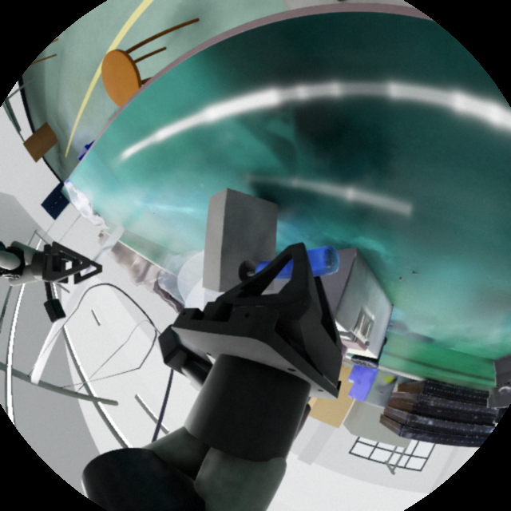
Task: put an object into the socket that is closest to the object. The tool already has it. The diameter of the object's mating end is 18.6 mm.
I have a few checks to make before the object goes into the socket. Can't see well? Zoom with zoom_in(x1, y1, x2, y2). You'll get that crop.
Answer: zoom_in(210, 230, 310, 330)
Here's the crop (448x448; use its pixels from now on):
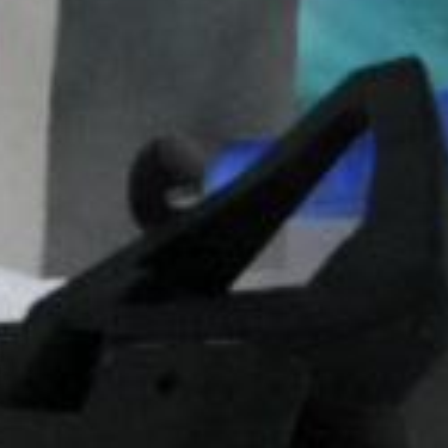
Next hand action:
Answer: Tilt the object's tail end 11 degrees toward the bottom of the picture and 10 degrees toward the viewer, pivoting on its leading end. Move the object 2.1 mm toward the top of the picture. Then slide it straight in.
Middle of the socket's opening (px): (173, 188)
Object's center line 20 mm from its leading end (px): (244, 186)
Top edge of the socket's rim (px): (178, 134)
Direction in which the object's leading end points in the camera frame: [-0.76, 0.18, 0.63]
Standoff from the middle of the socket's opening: 2.5 mm
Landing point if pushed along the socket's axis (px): (165, 197)
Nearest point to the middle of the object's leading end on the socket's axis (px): (180, 189)
